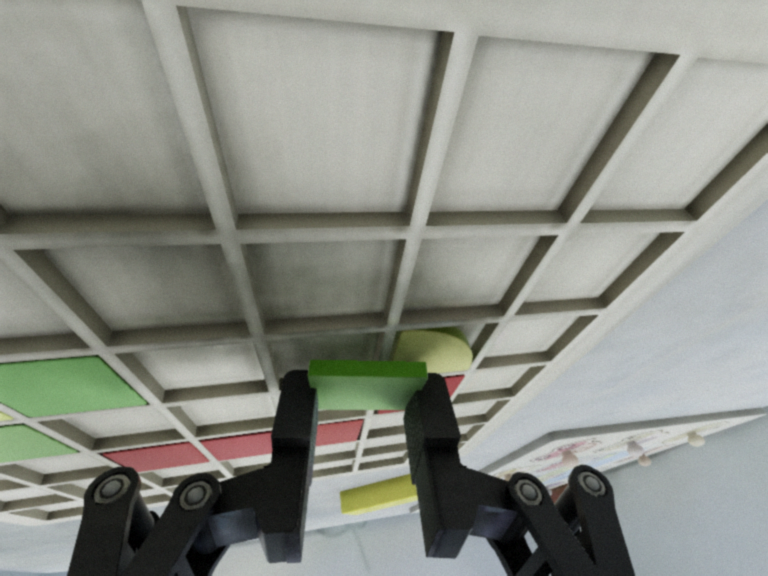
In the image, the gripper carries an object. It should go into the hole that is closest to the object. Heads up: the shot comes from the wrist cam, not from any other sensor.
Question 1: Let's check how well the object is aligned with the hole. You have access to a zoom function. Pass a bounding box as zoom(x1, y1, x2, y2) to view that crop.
zoom(190, 220, 490, 520)
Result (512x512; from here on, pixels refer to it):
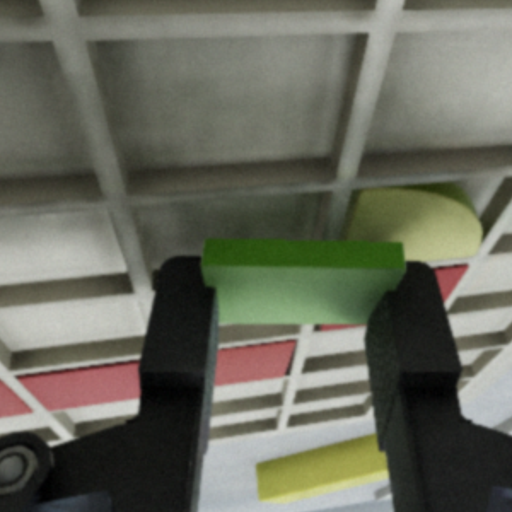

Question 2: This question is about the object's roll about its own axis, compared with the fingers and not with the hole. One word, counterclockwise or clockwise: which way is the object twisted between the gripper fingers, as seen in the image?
counterclockwise

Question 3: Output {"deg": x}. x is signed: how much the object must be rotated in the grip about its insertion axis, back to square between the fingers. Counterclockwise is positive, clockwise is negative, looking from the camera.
{"deg": -2}

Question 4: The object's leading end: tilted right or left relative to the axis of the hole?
Right

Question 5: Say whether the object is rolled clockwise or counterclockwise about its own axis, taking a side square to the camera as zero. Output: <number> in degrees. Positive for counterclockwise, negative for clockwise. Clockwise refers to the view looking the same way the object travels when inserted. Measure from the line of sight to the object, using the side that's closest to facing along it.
-3

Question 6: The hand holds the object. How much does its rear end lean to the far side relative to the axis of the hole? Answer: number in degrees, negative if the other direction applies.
+4

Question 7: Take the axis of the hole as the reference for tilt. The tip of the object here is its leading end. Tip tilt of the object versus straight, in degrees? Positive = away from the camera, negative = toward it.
-4°

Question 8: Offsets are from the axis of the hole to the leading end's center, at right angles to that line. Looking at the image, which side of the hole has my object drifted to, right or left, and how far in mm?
Right, 9.0 mm

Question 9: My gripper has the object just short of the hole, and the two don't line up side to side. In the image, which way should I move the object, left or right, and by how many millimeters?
Left, 9.0 mm

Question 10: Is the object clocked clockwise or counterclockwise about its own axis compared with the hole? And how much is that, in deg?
Counterclockwise, 2°

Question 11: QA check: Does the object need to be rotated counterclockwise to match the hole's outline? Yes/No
No
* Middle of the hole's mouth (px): [234, 245]
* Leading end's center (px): [300, 274]
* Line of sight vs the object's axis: 71°
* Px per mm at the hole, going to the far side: 3.1

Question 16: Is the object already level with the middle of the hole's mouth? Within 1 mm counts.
No
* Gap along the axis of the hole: 6.1 mm
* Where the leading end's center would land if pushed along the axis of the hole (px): [294, 236]
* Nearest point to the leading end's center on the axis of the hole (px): [237, 283]
